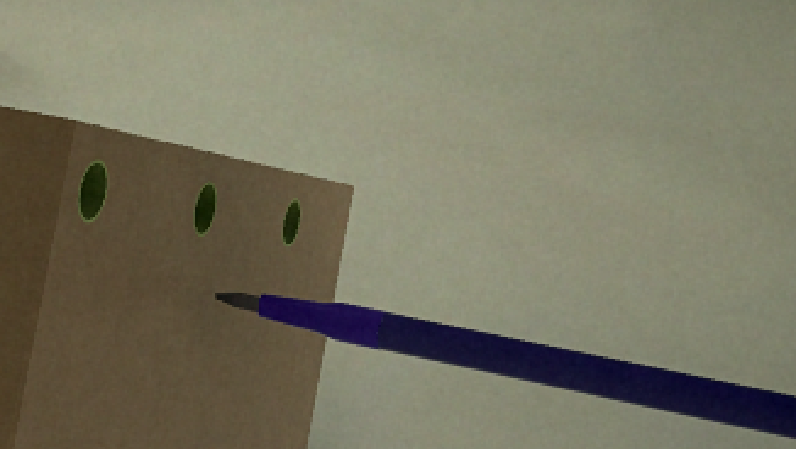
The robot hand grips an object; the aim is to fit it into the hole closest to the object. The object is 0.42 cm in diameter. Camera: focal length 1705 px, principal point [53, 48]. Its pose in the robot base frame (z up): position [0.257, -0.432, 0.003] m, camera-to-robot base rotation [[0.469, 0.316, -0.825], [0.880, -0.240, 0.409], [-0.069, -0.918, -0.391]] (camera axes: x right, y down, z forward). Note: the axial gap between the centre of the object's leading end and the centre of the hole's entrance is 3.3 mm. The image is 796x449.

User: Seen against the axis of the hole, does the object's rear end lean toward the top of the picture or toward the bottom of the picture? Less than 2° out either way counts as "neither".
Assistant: neither
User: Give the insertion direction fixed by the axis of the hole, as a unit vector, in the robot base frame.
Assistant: [-0.85, -0.53, 0.00]
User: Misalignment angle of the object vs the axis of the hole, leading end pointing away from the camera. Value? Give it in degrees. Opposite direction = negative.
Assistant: 0
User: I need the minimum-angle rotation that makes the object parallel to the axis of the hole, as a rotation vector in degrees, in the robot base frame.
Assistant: [0, 0, -1]
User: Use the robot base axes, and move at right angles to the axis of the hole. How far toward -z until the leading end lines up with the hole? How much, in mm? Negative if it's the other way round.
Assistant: -7.9
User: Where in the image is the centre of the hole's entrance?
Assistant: [205, 209]
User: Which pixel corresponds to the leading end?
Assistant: [216, 295]
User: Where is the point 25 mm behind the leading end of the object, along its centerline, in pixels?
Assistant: [434, 341]
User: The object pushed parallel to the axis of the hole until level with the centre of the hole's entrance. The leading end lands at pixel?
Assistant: [189, 289]
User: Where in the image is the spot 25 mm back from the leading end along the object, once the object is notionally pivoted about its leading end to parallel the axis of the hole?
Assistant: [433, 345]
